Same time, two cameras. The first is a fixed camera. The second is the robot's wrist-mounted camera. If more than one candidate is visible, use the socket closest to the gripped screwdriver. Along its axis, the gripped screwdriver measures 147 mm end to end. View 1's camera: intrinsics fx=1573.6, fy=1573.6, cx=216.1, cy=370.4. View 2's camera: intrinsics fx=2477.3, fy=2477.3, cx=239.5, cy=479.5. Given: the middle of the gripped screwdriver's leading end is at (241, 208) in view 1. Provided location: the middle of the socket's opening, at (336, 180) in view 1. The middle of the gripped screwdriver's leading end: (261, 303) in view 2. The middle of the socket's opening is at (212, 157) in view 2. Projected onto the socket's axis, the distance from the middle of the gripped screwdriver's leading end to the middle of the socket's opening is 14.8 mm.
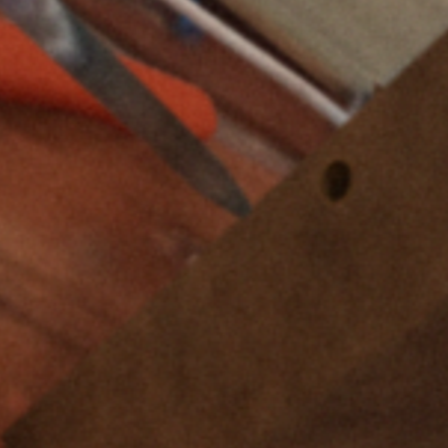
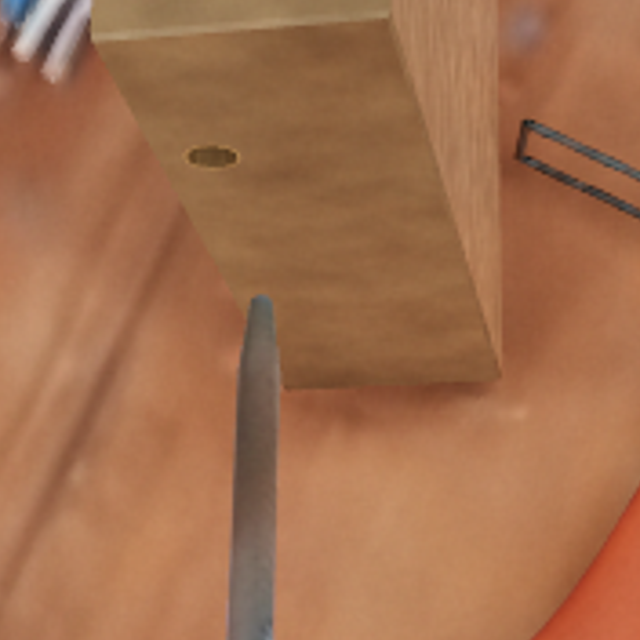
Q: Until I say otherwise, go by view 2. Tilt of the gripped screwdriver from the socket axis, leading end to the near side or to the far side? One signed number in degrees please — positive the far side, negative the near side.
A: 24
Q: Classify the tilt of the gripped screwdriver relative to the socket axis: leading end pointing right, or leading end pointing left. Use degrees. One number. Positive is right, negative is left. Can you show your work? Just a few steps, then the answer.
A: Leading end at (261, 303)
30 mm back along its center line: (255, 526)
If it were straight, that would be at (256, 585)
The difference has a component of 2.9 px left
At about 10.34 px/mm, that's 2.9 / 10.34 = 0.3 mm
Its back end leans asin(0.3 / 30) = 1° that way, so its leading end points right
=> 1
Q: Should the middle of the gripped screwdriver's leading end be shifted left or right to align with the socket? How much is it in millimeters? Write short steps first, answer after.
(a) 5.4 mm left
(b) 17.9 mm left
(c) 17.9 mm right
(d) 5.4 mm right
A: Leading end at (261, 303), socket at (212, 157)
Gap along the axis ≈ 14.8 mm
Pushed straight in, it lands at (263, 170)
Its miss has a component of 51.6 px right
Scale that way ≈ 9.64 px/mm
Offset = 51.6 / 9.64 = 5.4 mm
=> a
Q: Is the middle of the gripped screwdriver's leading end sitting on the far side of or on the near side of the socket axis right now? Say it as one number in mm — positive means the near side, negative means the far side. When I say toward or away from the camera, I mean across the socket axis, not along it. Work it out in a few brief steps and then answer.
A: View 2: leading end at (261, 303), socket at (212, 157)
View 1: leading end at (241, 208), socket at (336, 180)
Let g be the gap along the axis, d the offset away from view 2's camera, and s the offset to the right in view 2
s ≈ 5.4 mm
In view 2 it looks 14.7 mm out along the axis: 0.91 g + 0.42 d = 14.7
In view 1 it looks 6.1 mm across the axis (down is positive): 0.6 d + 0.8 s = 6.1
Solving: g = 14.8 mm, d = 3.0 mm
=> -3.0
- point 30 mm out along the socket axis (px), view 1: (156, 127)
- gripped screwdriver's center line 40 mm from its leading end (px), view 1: (87, 63)
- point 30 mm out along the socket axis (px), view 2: (205, 432)
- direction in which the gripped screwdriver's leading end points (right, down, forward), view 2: [0.02, -0.75, 0.66]
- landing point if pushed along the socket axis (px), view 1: (326, 230)
